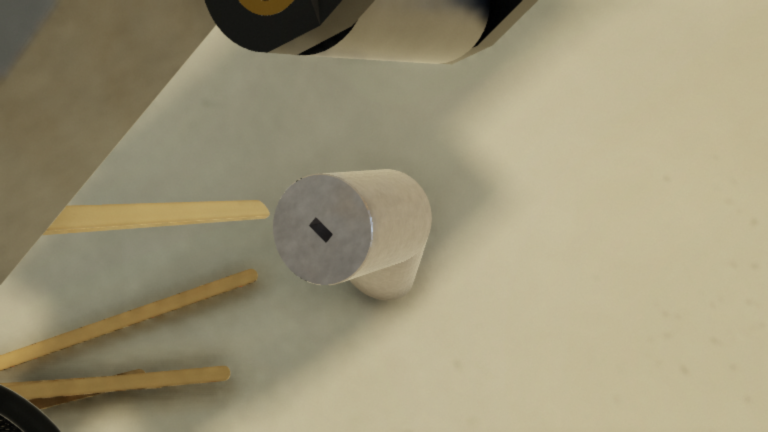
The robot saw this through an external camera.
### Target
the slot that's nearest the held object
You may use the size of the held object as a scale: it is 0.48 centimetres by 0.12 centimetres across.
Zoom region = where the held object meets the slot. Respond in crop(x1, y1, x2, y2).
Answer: crop(190, 110, 380, 300)
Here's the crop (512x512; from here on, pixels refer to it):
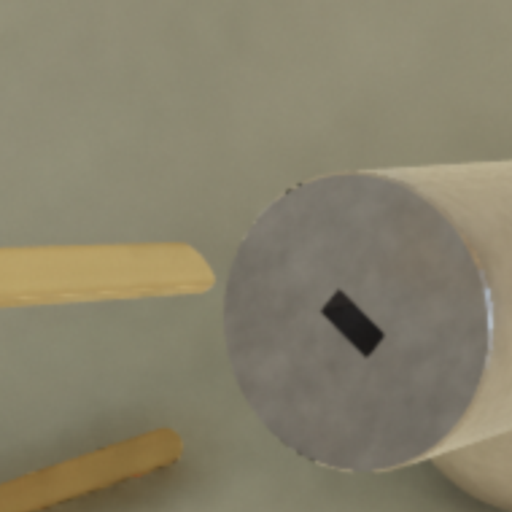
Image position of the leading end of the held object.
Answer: (202, 266)
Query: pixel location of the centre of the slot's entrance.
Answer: (352, 323)
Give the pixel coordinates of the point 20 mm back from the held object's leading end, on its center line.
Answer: (84, 273)
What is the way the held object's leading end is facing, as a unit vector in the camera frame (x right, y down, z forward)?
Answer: [0.33, -0.03, 0.94]
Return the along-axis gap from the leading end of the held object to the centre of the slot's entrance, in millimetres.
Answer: 23.1
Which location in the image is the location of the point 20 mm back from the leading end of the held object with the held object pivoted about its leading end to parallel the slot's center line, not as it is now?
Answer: (71, 284)
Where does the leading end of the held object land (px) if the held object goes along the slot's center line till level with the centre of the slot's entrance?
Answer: (327, 250)
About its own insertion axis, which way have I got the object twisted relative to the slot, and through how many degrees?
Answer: Clockwise, through 8.3 degrees.
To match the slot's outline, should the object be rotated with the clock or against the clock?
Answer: against
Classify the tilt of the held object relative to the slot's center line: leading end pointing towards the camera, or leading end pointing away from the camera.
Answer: away
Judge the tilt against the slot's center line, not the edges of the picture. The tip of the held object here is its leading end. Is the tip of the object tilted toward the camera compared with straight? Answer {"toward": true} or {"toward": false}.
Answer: {"toward": false}
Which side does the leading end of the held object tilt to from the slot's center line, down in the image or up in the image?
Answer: down
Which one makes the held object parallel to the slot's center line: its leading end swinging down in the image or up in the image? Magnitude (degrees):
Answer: 2.0° up
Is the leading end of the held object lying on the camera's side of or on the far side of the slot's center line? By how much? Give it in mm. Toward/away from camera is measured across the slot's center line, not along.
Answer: 1.4 mm to the far side
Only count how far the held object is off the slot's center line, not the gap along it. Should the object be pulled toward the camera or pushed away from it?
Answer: pulled
